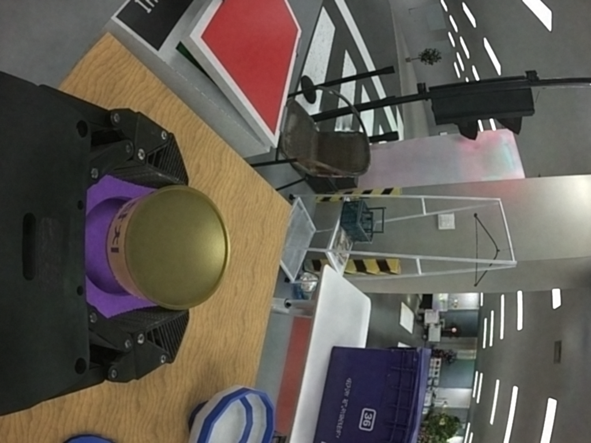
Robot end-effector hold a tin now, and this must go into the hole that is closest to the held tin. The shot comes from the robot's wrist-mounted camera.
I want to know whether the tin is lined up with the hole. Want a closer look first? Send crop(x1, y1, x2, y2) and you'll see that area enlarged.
crop(0, 140, 210, 350)
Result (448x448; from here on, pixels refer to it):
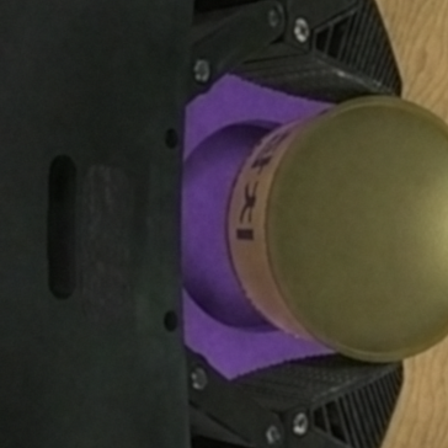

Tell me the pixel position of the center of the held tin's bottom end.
[329, 228]

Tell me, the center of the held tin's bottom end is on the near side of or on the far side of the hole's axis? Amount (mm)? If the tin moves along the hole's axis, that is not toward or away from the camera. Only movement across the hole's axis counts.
far side, 9 mm

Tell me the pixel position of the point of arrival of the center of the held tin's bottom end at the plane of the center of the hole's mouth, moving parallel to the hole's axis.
[283, 227]

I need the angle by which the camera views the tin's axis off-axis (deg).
26°

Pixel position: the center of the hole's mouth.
[263, 226]

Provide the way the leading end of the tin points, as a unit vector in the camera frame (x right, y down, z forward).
[-0.81, 0.07, 0.59]

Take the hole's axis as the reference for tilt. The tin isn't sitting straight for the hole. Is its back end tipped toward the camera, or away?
Toward

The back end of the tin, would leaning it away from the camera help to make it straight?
Yes

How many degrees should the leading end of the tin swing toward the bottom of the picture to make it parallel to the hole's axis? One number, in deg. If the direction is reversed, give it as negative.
-1

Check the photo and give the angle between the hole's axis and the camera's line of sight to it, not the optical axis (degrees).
25°
